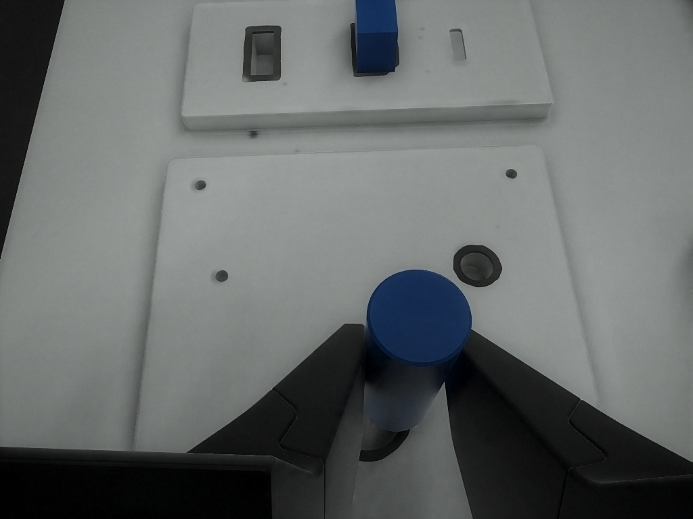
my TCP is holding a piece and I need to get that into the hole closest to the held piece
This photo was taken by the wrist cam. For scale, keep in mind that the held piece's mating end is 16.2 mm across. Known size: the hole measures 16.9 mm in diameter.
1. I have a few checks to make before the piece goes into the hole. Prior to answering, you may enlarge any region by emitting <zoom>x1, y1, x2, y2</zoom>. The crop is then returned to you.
<zoom>280, 270, 500, 490</zoom>
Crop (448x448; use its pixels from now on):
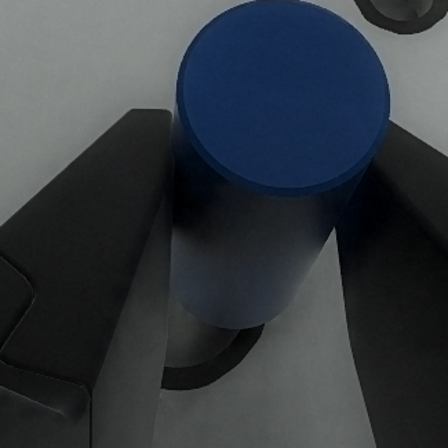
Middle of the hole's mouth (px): (176, 291)
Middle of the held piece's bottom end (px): (232, 256)
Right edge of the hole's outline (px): (249, 291)
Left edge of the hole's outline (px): (103, 291)
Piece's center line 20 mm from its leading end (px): (248, 205)

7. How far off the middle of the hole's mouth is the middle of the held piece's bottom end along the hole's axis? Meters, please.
Unclear from nearly end-on: probably 0.000 to 0.013 m. A look from the side would help.
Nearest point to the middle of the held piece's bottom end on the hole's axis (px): (177, 278)
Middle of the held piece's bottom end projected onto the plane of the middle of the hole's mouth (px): (229, 270)

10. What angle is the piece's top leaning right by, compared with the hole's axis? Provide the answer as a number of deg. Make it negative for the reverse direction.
+0.8

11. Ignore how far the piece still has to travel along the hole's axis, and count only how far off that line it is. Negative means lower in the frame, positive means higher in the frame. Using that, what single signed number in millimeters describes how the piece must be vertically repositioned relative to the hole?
-2 mm

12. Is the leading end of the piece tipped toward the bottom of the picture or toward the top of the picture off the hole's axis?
Down

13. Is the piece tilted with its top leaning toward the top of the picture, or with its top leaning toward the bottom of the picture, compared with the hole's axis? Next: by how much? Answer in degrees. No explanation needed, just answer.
1.9° up

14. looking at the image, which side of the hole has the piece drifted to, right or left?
right

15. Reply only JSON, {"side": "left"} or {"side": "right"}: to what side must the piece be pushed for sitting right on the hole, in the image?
{"side": "left"}
